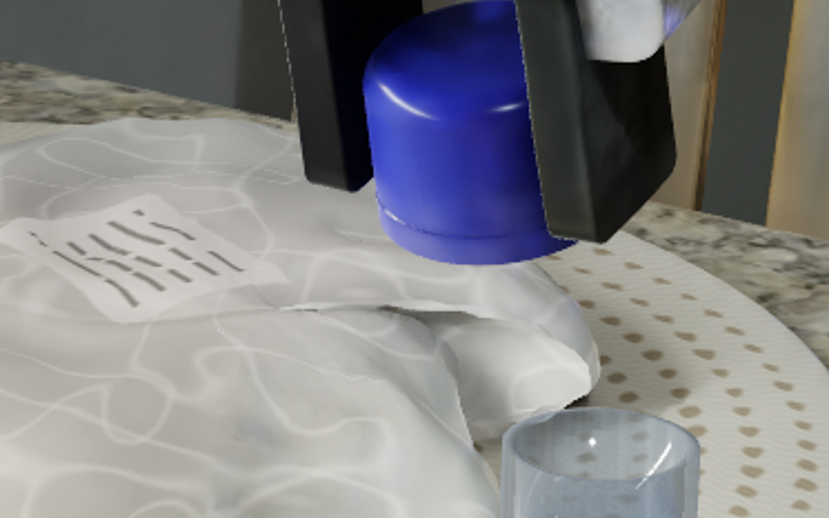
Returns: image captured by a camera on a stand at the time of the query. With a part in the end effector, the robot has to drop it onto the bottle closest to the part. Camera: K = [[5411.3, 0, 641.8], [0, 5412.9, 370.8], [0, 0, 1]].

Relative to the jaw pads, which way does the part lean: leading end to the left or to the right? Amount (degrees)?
0 deg
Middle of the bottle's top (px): (601,445)
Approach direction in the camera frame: [-0.04, 0.93, 0.37]
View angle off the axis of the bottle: 67 deg
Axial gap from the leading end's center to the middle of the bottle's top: 32.1 mm
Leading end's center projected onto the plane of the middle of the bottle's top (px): (493,441)
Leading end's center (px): (501,203)
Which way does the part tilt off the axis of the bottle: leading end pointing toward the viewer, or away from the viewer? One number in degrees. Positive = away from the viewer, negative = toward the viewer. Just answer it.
10
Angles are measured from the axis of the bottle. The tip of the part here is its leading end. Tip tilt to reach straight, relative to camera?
10° toward the camera.
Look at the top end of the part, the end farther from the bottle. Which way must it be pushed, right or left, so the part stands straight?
Right
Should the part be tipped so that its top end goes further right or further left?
right
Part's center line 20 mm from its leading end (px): (483,63)
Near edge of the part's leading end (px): (500,266)
